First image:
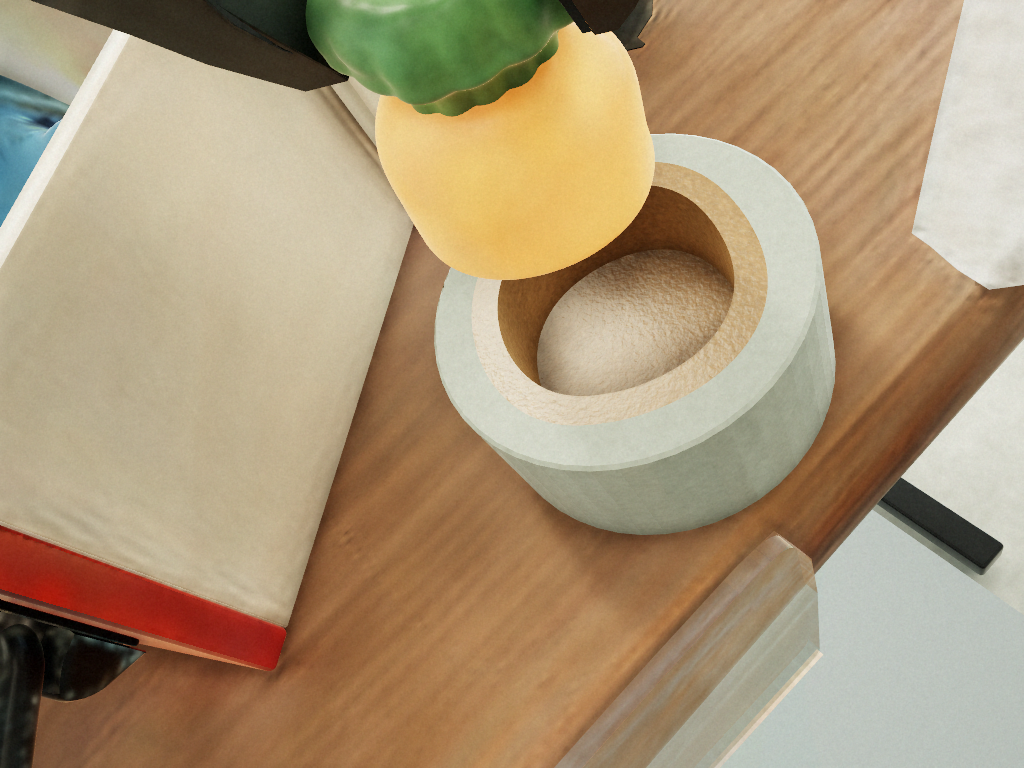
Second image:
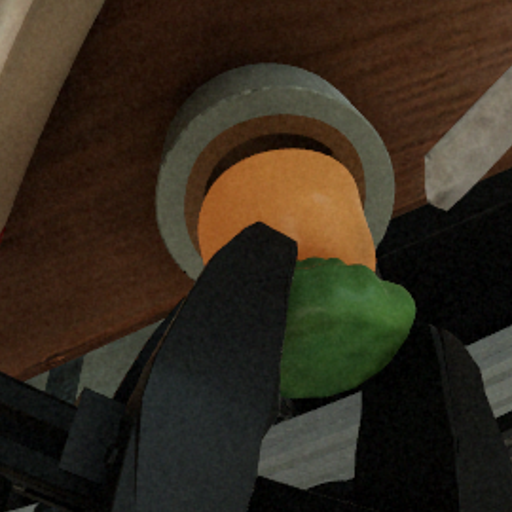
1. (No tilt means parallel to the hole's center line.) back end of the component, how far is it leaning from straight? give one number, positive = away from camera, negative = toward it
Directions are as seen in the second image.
+9°

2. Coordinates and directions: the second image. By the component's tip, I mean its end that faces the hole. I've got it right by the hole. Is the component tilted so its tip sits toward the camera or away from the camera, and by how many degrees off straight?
Tip toward the camera, 9°

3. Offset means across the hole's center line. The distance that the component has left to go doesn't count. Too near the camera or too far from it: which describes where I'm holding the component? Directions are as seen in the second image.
Too near the camera.
